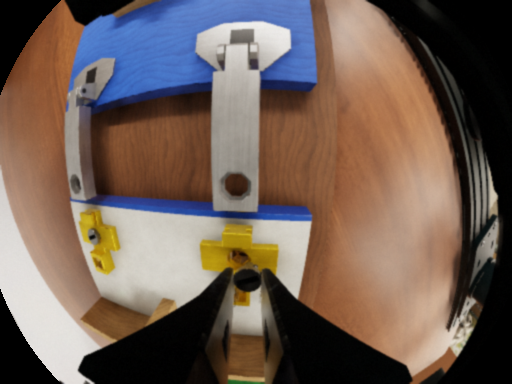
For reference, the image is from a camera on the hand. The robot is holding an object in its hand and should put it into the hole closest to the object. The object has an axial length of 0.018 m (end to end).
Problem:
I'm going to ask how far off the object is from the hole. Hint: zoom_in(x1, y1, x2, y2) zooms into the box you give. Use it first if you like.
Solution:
zoom_in(190, 220, 290, 320)
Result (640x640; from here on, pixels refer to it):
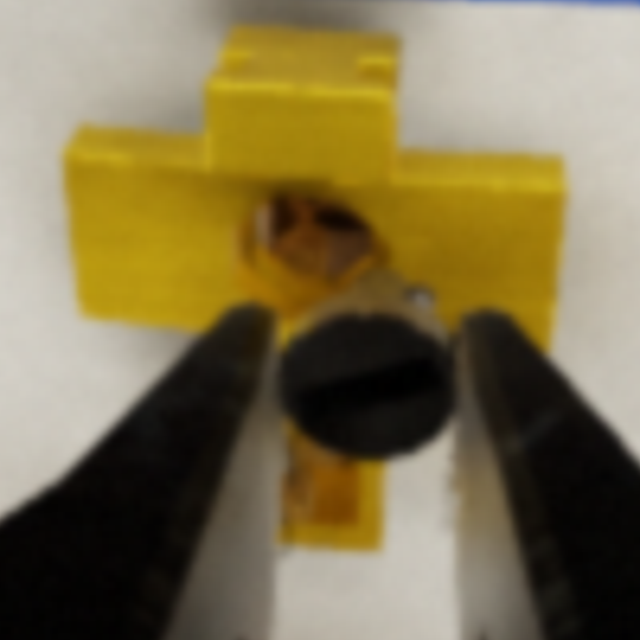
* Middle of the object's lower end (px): [381, 290]
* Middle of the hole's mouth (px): [308, 263]
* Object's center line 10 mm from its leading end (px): [374, 341]
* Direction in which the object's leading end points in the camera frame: [0.03, -0.08, 1.00]
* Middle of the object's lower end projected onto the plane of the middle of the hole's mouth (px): [384, 269]
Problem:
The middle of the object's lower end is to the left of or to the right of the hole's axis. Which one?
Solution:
Right
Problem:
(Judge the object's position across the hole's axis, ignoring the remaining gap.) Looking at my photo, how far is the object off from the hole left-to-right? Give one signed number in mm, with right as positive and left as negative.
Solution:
+7.3 mm
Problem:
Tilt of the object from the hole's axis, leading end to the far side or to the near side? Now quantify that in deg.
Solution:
Far side, 9°
